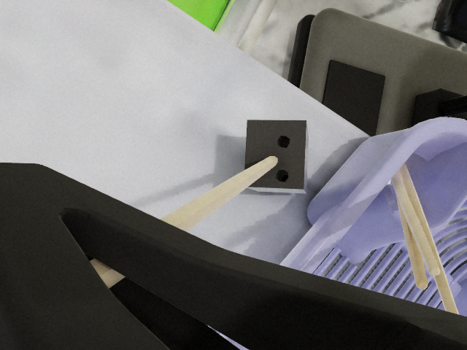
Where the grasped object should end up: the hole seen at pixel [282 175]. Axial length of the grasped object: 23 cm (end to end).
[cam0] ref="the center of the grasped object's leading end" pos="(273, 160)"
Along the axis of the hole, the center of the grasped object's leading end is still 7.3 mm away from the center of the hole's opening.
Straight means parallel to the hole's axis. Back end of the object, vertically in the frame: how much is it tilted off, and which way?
11.9°, down

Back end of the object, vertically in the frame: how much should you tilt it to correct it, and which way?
11.9°, up

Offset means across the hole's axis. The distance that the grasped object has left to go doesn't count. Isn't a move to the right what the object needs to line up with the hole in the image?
Yes

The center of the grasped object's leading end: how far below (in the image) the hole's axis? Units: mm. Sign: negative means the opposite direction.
-8.3

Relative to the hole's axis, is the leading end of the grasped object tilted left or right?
Right

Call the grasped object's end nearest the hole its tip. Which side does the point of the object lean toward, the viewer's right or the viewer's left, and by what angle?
The viewer's right, 1.8°
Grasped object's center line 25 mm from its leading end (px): (266, 164)
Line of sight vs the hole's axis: 6.8 degrees
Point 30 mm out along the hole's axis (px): (277, 170)
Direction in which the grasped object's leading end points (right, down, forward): [0.23, -0.12, 0.97]
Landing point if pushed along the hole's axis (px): (274, 162)
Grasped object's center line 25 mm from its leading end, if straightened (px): (267, 155)
